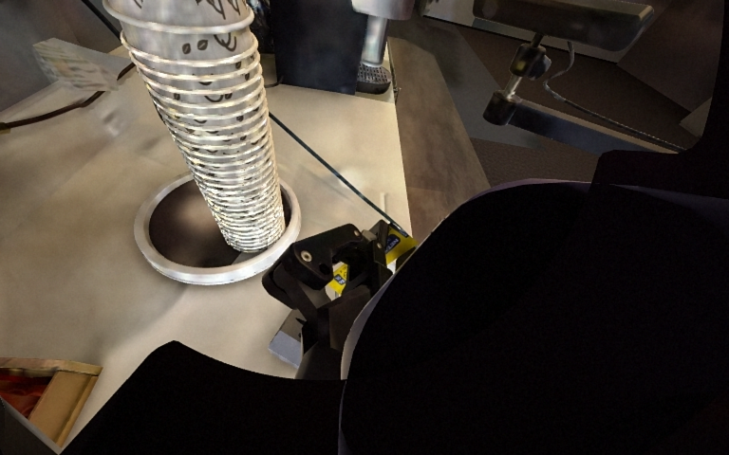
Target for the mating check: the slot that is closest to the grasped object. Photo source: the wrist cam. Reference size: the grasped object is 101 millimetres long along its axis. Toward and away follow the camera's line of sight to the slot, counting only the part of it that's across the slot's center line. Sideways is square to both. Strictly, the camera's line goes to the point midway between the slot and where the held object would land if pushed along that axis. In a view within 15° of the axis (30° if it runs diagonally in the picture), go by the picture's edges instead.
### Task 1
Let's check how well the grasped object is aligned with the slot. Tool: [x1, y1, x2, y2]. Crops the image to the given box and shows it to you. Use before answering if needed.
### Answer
[270, 210, 450, 390]
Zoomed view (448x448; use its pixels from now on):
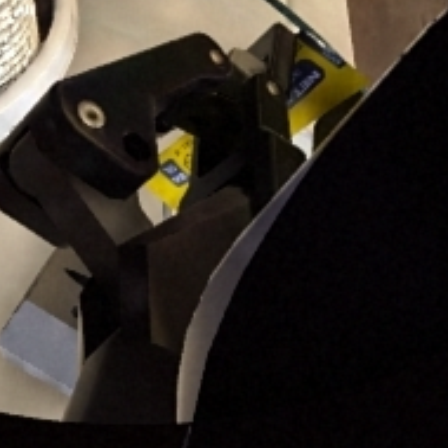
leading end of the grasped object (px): [159, 197]
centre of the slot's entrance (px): [91, 285]
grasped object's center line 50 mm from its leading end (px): [239, 133]
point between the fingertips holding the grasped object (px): [306, 78]
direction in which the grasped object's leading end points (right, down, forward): [-0.65, 0.59, 0.48]
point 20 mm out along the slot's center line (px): [111, 261]
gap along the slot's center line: 67.8 mm
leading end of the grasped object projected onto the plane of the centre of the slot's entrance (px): [88, 287]
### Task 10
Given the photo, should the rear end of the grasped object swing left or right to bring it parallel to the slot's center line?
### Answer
left
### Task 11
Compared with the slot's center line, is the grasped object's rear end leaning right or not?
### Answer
yes
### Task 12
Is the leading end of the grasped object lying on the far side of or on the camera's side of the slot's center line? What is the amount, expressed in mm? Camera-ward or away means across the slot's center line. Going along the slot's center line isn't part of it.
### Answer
camera's side, 1.8 mm
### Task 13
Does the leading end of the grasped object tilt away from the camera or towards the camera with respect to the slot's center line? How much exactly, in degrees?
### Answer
away, 2°
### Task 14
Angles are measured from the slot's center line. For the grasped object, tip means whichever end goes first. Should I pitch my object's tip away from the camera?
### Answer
No.
